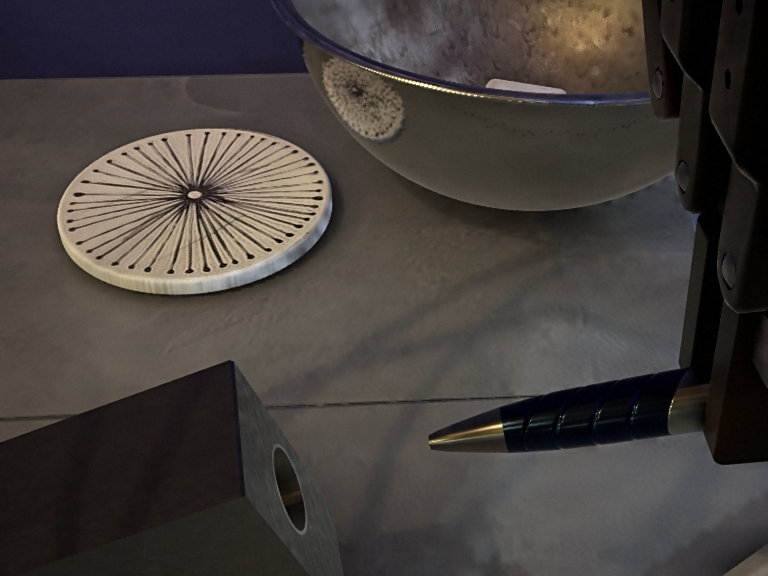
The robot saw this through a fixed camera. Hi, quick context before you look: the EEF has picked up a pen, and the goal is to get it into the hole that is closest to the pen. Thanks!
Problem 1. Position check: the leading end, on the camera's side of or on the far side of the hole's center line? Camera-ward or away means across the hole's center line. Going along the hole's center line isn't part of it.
camera's side
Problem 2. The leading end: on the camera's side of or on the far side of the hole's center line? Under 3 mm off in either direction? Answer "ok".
ok
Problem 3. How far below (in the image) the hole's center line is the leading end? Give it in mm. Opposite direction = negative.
0
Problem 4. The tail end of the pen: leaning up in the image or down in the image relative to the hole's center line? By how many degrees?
down, 9°
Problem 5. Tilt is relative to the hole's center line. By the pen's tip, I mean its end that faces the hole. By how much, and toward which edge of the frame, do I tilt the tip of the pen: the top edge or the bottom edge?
9° toward the bottom edge
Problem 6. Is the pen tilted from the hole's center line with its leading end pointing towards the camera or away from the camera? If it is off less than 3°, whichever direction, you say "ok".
away
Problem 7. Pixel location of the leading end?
(430, 442)
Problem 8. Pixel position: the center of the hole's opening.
(289, 488)
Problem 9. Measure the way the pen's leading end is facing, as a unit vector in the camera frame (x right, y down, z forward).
[-0.97, 0.19, 0.16]
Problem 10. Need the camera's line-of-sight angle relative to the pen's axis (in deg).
82°
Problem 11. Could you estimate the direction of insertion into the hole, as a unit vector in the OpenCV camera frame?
[-0.94, 0.34, 0.07]
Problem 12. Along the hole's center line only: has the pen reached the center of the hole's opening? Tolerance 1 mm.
no
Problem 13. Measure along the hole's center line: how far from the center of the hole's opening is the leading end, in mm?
28 mm
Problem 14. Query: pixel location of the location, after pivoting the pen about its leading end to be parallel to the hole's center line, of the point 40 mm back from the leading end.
(636, 371)
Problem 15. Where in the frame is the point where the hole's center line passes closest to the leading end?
(430, 440)
